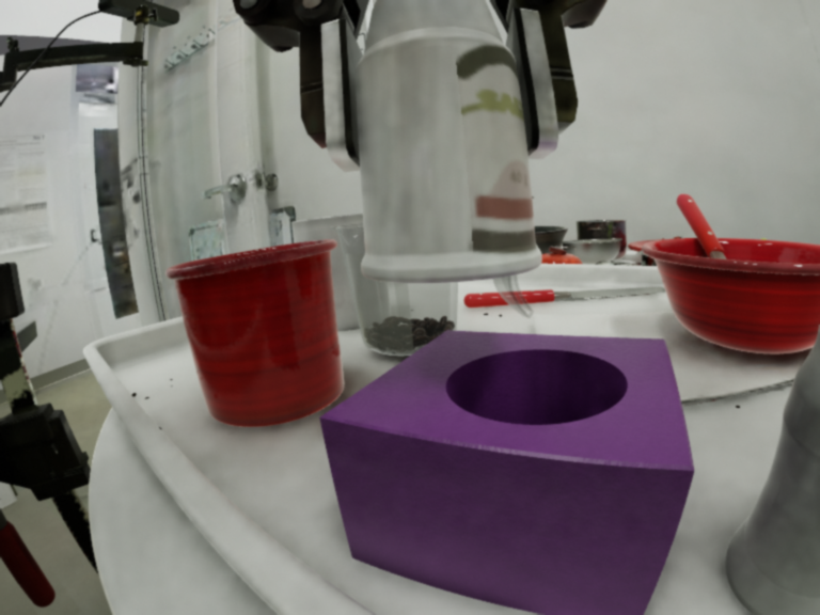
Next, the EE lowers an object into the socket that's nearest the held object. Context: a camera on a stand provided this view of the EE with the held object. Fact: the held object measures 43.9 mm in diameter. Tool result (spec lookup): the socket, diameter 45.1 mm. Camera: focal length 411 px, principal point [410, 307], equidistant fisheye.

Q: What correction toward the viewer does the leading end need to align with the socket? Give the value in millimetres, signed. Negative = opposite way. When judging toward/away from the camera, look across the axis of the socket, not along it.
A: 5.5
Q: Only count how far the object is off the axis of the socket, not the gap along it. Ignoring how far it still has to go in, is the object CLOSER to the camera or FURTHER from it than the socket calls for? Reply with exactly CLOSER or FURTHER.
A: FURTHER
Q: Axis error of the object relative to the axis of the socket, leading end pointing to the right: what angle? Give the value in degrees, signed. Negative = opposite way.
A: -1
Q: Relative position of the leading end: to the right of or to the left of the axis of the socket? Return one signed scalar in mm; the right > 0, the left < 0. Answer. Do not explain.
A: -19.7
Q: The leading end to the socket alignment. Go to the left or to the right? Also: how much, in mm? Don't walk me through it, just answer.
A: 19.7 mm right
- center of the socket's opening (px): [536, 379]
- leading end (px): [451, 268]
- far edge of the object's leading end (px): [458, 257]
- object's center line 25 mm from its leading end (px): [444, 165]
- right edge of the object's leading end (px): [541, 264]
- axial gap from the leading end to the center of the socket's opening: 27.9 mm
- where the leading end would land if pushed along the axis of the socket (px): [459, 374]
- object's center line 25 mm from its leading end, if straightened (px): [442, 166]
